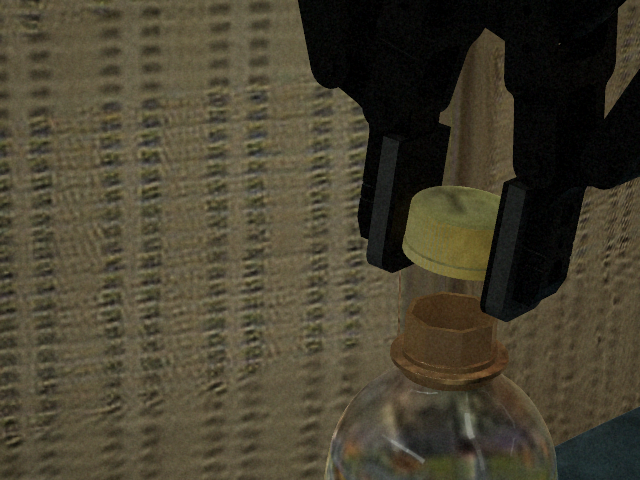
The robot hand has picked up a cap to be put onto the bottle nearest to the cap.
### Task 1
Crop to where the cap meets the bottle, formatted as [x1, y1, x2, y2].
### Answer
[340, 170, 530, 360]
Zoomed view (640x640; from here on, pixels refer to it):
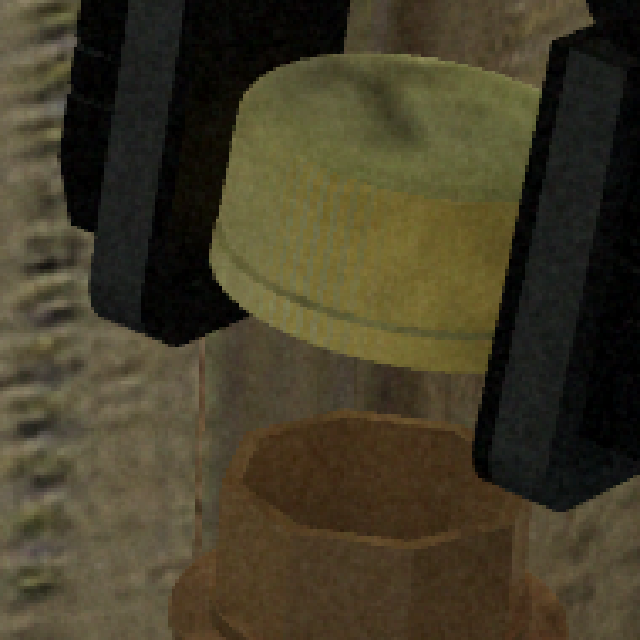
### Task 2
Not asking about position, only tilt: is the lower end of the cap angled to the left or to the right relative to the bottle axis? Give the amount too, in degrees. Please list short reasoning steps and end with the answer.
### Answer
Lower end at (402, 289)
10 mm back along its center line: (424, 172)
If it were straight, that would be at (411, 172)
The difference has a component of 12.4 px to the right
At about 12.99 px/mm, that's 12.4 / 12.99 = 1.0 mm
Its upper end leans asin(1.0 / 10) = 6° that way, so its lower end points to the left
So: 6 degrees left
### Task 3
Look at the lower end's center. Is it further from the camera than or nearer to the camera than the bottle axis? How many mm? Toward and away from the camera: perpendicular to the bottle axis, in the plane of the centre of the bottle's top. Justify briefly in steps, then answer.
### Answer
Lower end at (402, 289), bottle at (377, 477)
Gap along the axis ≈ 16.3 mm
Pushed straight on, it lands at (387, 477)
Its miss has a component of 0.6 px further from the camera
Scale that way ≈ 5.61 px/mm
Offset = 0.6 / 5.61 = 0.1 mm
So: 0.1 mm further
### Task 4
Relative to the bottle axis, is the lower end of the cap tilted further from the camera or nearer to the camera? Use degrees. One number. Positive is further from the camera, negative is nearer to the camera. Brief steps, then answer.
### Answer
Lower end at (402, 289)
10 mm back along its center line: (424, 172)
If it were straight, that would be at (411, 172)
The difference has a component of 1.4 px further from the camera
At about 5.2 px/mm, that's 1.4 / 5.2 = 0.3 mm
Its upper end leans asin(0.3 / 10) = 2° that way, so its lower end points nearer to the camera
So: -2
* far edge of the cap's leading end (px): (407, 215)
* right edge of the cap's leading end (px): (595, 322)
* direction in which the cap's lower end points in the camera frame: [-0.14, 0.91, 0.39]
